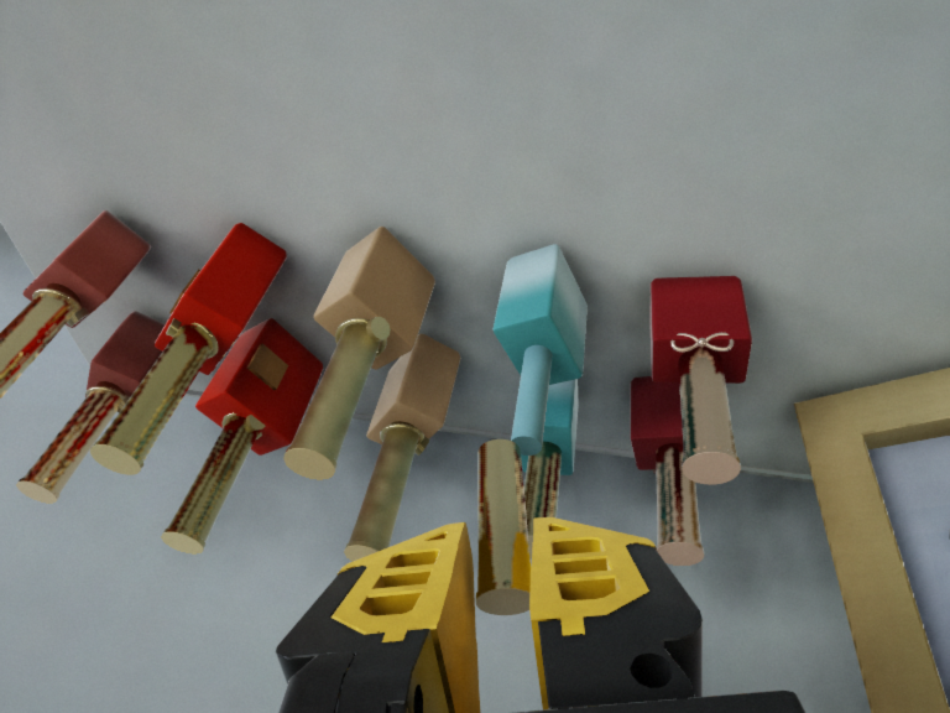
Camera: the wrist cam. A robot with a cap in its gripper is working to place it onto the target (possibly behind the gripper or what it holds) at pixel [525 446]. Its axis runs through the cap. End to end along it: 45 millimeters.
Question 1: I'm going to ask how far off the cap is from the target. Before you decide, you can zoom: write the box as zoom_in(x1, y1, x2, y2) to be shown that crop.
zoom_in(430, 400, 590, 560)
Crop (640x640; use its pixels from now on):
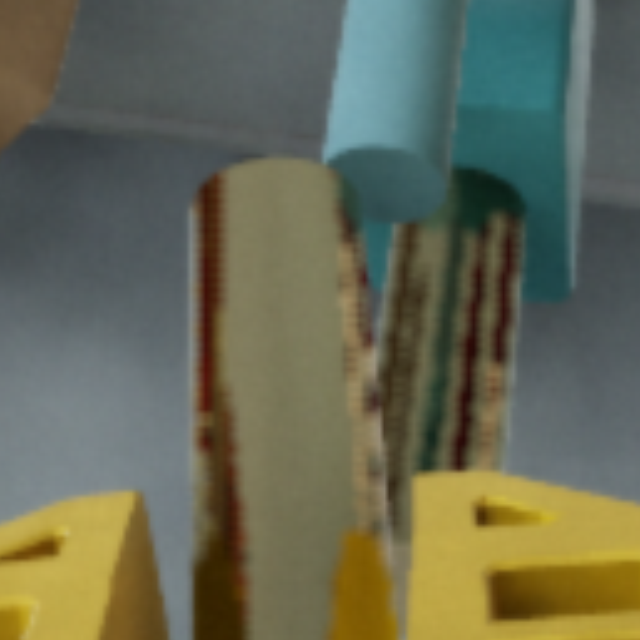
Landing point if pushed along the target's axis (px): [282, 175]
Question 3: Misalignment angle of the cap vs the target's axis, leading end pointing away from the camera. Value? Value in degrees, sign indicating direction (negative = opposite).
+2
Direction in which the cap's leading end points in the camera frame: [-0.01, -0.71, 0.71]
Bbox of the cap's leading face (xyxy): [190, 157, 362, 261]
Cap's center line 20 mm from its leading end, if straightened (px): [234, 451]
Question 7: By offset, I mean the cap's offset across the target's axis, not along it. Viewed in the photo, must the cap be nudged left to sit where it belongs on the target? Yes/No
No
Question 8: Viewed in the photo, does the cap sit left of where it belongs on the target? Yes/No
Yes
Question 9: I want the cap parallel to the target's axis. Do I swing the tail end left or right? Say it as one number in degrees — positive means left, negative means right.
+10
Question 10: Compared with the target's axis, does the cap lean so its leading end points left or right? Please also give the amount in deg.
10 degrees left
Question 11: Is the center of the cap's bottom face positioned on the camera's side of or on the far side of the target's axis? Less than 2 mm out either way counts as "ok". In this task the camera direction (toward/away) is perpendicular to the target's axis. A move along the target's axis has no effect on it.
ok
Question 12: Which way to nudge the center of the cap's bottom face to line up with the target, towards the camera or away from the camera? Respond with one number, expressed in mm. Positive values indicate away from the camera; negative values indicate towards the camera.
-1
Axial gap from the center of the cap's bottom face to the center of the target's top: 3 mm
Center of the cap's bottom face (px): [276, 210]
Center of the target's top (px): [382, 185]
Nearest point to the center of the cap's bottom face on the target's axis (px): [377, 220]
